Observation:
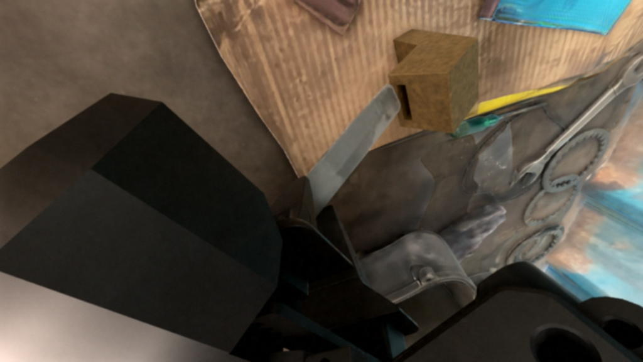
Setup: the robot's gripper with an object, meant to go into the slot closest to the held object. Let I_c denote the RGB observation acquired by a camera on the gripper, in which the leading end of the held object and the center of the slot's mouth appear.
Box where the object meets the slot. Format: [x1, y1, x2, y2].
[280, 0, 460, 180]
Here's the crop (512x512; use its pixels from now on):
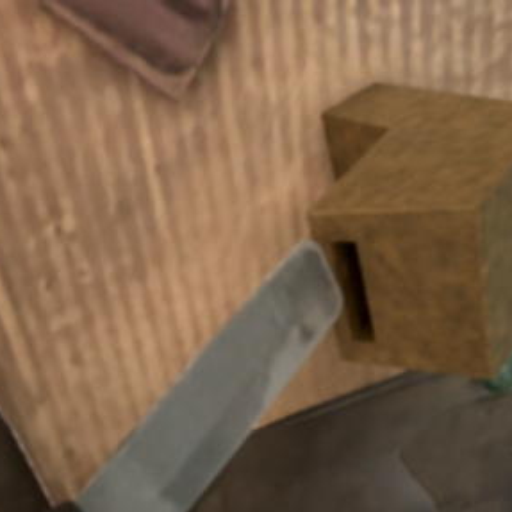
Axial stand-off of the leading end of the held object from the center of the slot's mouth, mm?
4 mm
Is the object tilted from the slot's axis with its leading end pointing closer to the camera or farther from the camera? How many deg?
closer, 6 degrees
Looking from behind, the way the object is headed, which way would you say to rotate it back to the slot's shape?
Clockwise.
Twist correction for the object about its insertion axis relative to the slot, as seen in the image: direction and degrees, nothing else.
clockwise 8°
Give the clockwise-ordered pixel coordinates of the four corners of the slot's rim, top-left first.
(330, 240), (355, 240), (376, 343), (352, 341)
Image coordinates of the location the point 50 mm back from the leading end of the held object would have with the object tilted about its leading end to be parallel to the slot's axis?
(211, 394)
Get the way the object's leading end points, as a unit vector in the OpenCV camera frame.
[0.62, -0.74, 0.25]
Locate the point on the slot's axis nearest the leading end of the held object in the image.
(346, 303)
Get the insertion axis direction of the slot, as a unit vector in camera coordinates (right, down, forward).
[0.63, -0.68, 0.36]
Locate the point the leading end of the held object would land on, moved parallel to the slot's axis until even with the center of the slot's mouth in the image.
(337, 260)
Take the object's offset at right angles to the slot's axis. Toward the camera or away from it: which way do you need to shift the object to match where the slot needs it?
Away
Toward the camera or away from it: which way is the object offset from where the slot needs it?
Toward
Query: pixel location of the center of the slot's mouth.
(354, 294)
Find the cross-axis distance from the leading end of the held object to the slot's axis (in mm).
10 mm
